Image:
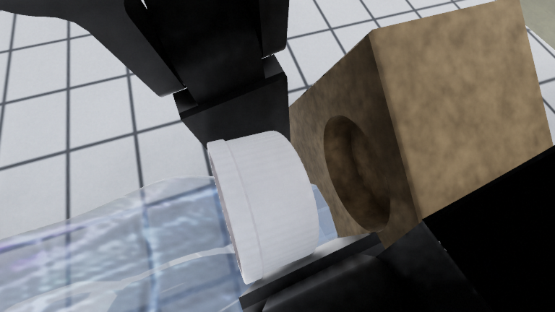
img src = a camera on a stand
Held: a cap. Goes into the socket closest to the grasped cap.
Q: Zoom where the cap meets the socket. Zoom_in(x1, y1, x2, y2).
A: zoom_in(180, 2, 490, 312)
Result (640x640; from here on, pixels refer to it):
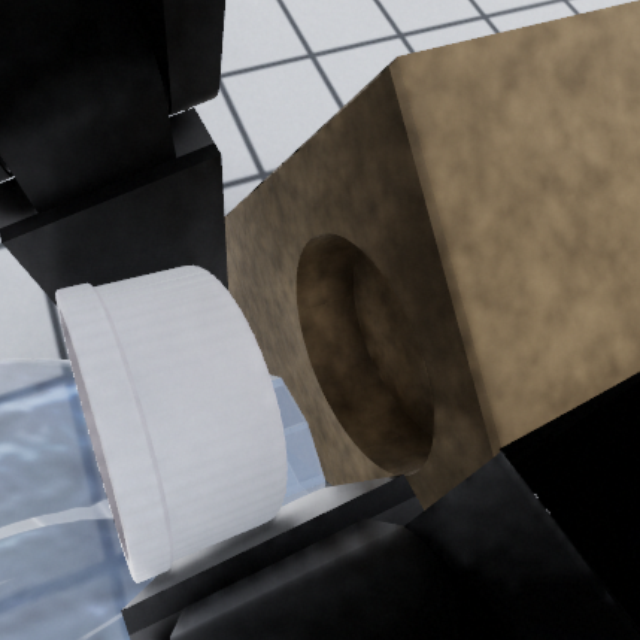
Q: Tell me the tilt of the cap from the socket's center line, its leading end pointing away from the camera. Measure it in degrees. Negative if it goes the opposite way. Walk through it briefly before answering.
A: If it were straight, the cap would be seen about 81° from end-on
It's seen about 73° from end-on
Its back end leans 81 - 73 = 8° nearer to the camera, so its leading end points further from the camera
Answer: 8
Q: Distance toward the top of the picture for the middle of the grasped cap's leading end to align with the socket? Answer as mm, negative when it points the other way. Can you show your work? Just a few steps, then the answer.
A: Leading end at (226, 388), socket at (350, 353)
Gap along the axis ≈ 17.2 mm
Pushed straight in, it lands at (354, 346)
Its miss has a component of 6.1 px toward the top of the picture
Scale that way ≈ 7.92 px/mm
Offset = 6.1 / 7.92 = 0.8 mm
Answer: -0.8
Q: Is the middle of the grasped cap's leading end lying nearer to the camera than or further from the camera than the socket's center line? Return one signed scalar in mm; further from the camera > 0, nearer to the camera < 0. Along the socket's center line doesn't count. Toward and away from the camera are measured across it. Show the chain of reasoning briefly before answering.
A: Leading end at (226, 388), socket at (350, 353)
Gap along the axis ≈ 17.2 mm
Pushed straight in, it lands at (354, 346)
Its miss has a component of 5.9 px nearer to the camera
Scale that way ≈ 3.27 px/mm
Offset = 5.9 / 3.27 = 1.8 mm
Answer: -1.8
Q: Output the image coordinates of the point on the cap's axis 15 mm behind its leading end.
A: (104, 426)
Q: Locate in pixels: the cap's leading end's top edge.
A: (188, 270)
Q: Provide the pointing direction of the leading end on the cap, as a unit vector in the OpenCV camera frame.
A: [0.92, -0.25, 0.29]
